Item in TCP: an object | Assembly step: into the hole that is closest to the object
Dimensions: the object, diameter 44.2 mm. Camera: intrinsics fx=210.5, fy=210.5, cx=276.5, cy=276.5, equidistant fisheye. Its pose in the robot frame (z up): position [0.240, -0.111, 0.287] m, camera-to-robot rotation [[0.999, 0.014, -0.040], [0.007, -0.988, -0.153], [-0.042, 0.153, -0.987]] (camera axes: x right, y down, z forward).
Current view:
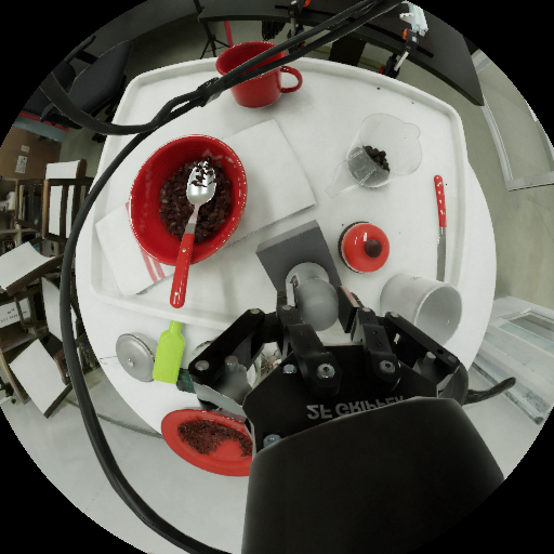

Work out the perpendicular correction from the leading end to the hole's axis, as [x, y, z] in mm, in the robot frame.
[1.0, -1.9, -0.6]

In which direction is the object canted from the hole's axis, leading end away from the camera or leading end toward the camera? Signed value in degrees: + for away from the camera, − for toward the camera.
9

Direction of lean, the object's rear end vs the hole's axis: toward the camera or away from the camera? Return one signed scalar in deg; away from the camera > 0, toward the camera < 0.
-9

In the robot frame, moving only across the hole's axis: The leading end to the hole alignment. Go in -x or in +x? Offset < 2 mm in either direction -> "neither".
neither

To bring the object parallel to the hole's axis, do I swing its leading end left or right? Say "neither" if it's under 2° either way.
Right

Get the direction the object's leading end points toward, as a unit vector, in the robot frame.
[-0.04, 0.16, -0.99]

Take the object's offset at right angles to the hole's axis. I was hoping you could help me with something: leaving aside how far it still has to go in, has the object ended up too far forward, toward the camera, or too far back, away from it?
forward

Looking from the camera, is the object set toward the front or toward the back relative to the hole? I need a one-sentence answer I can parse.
It is set toward the front.

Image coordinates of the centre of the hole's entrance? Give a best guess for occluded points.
[307, 282]

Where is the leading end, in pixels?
[307, 283]

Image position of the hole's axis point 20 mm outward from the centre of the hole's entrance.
[309, 291]

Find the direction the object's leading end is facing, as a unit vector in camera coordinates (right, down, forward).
[0.00, -0.31, 0.95]

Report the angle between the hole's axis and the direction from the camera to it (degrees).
29°

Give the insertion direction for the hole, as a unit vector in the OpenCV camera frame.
[0.05, -0.46, 0.89]

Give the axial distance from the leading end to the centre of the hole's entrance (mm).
6.5 mm

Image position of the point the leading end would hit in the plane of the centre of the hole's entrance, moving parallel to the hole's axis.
[306, 280]

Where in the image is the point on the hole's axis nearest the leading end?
[308, 285]
